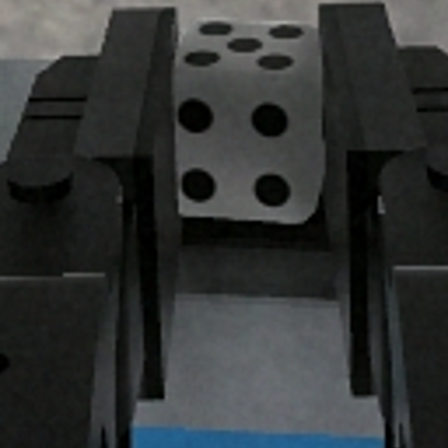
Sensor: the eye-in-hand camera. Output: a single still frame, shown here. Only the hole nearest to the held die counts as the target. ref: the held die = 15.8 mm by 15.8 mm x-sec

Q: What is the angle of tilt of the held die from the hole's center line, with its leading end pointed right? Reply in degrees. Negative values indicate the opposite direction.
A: 3

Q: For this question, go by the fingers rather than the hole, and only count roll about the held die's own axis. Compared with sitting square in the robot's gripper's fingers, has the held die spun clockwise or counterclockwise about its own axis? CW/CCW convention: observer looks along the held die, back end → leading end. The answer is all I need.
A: clockwise

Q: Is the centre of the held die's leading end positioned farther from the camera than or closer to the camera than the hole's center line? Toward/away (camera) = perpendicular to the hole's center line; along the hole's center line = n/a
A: closer

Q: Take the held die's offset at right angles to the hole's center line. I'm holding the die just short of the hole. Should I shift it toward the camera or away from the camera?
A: I should shift it away from the camera.

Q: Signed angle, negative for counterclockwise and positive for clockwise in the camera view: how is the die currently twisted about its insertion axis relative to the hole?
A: 9°

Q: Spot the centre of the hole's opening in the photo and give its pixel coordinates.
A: (264, 190)

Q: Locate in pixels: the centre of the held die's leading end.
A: (249, 187)

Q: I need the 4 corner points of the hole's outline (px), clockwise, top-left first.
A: (177, 144), (353, 151), (364, 243), (164, 235)

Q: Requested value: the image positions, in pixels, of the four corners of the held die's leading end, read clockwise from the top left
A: (192, 147), (331, 156), (313, 231), (160, 220)

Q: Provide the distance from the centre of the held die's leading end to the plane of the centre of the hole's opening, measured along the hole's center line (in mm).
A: 4.4

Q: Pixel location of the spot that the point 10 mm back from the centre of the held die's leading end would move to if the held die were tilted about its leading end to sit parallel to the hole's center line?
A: (251, 97)

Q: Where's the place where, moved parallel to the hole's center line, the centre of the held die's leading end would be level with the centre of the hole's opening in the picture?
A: (248, 225)

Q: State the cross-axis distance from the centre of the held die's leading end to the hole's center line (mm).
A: 7.9
